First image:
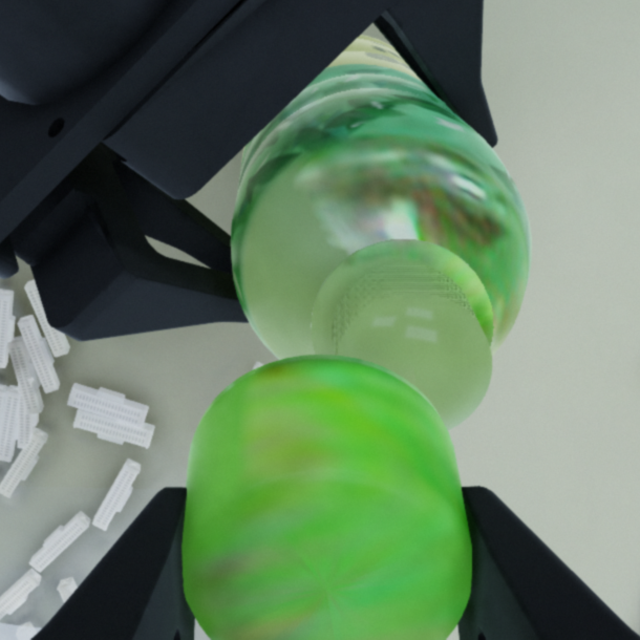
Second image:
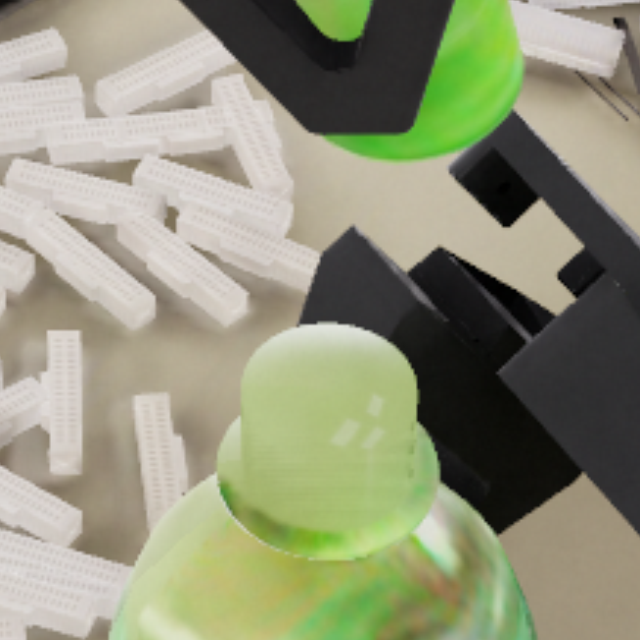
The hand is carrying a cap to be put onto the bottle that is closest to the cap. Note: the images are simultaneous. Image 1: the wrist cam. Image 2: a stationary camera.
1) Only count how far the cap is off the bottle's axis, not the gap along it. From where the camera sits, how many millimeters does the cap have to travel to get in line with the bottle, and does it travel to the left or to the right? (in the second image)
9.5 mm, to the left

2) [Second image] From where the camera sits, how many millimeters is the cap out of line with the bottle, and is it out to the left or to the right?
9.5 mm, to the right

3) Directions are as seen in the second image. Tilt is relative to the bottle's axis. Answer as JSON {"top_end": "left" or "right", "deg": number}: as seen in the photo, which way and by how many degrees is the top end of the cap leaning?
{"top_end": "left", "deg": 11}

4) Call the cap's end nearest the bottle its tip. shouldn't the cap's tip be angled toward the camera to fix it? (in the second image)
no

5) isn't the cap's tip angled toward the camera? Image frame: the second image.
yes

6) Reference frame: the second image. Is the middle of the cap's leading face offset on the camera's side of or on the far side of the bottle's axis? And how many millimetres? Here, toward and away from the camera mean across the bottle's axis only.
Far side, 14.7 mm

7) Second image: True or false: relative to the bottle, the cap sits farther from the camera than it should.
True
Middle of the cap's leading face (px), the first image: (320, 461)
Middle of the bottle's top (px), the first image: (414, 368)
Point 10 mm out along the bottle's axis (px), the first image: (421, 395)
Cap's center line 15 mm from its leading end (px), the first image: (324, 557)
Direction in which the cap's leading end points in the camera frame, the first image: [0.05, -0.46, 0.88]
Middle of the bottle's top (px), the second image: (329, 388)
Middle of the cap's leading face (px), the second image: (414, 86)
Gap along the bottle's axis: 44.4 mm
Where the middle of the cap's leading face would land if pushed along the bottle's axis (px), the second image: (401, 313)
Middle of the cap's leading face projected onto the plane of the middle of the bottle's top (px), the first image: (312, 323)
